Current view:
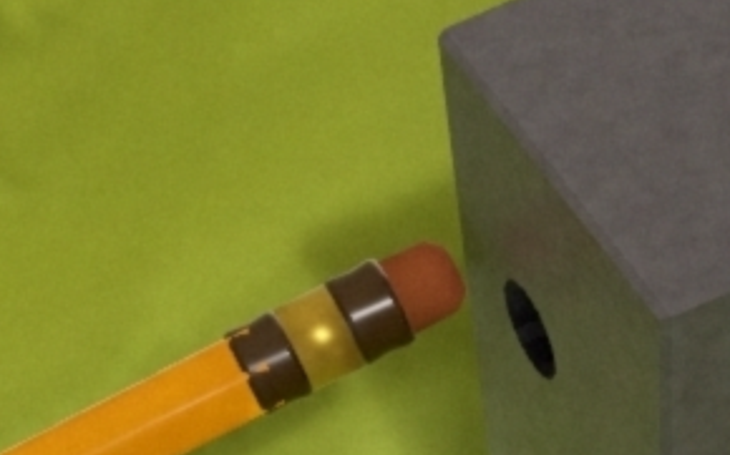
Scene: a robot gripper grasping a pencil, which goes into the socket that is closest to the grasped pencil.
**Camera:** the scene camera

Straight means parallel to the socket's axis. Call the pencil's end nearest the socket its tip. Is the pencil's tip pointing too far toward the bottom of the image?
No

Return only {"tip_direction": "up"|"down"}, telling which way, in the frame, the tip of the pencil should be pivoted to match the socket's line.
{"tip_direction": "down"}

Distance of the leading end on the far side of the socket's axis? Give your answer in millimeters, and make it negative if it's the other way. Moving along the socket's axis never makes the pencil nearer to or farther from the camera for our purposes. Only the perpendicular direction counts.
1.1

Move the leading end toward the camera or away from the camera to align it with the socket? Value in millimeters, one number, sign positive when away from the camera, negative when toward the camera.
-1.1

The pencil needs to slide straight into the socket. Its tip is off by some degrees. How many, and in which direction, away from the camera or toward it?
6 degrees, toward the camera.

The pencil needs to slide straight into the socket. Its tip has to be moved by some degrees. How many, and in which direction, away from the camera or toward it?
6 degrees, away from the camera.

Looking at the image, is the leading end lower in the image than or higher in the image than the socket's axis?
Higher

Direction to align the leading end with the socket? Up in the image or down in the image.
Down

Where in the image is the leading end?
(455, 268)

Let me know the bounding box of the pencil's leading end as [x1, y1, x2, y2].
[437, 233, 474, 303]

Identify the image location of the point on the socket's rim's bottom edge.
(551, 380)

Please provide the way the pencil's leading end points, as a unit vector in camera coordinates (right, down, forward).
[0.89, -0.45, -0.12]

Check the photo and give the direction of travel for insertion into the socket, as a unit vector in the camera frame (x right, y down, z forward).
[0.92, -0.39, -0.02]

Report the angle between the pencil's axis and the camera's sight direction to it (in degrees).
82°

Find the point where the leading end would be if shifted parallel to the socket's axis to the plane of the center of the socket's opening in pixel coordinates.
(492, 252)

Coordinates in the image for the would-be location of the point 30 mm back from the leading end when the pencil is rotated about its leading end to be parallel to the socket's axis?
(95, 422)

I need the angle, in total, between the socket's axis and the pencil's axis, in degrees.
7°
